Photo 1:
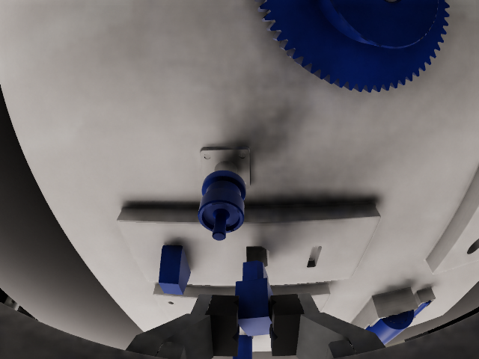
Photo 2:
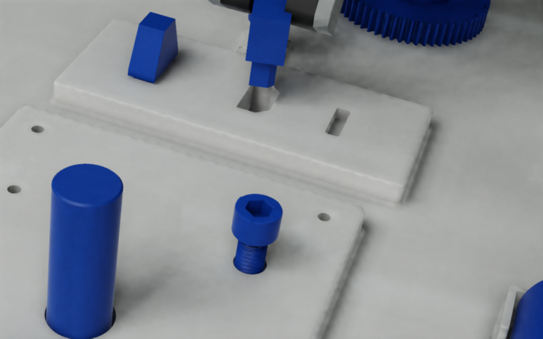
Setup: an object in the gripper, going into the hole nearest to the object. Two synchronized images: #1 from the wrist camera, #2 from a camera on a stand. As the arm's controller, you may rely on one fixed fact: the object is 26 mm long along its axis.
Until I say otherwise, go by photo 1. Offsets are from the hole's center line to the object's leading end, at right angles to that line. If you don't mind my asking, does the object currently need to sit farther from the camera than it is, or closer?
farther
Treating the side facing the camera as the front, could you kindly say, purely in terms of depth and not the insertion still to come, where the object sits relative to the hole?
In front of it
